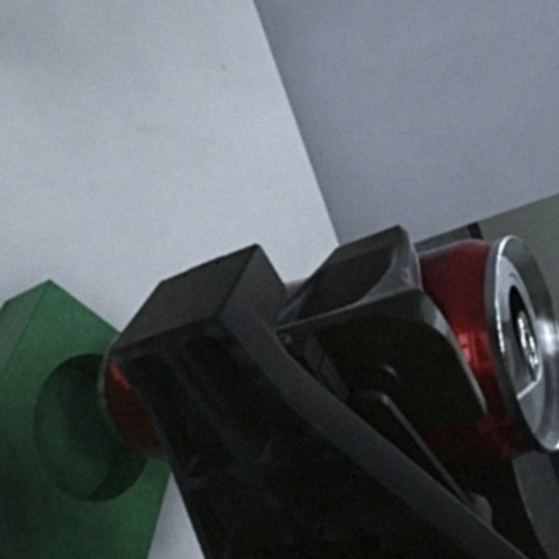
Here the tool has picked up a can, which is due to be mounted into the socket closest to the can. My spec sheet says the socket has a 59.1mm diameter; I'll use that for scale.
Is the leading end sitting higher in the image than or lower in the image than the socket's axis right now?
Higher

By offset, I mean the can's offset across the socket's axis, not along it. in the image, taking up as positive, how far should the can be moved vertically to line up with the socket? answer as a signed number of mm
-9.5 mm

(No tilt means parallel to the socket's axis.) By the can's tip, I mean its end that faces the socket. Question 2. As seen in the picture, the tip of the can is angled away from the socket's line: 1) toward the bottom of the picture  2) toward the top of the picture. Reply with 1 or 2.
2

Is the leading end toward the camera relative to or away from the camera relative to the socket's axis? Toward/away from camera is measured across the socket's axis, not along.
Away

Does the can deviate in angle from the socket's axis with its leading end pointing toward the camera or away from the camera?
Away

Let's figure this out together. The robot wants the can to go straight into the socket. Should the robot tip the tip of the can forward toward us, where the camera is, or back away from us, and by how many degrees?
Forward toward us, 4 degrees.

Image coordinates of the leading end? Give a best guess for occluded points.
[150, 387]

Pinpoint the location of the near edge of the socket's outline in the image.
[34, 442]

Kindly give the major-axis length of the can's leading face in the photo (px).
131 px

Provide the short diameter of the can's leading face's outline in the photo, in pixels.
100 px

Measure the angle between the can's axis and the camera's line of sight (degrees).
40 degrees

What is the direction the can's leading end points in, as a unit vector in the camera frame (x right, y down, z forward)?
[-0.75, 0.18, 0.64]

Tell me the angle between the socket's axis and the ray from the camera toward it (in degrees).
38 degrees

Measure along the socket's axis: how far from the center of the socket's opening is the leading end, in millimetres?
18.5 mm

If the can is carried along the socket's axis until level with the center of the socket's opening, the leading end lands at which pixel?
[120, 395]

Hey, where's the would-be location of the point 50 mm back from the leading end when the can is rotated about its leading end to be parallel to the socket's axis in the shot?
[244, 361]

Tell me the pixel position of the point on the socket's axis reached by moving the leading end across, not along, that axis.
[128, 417]
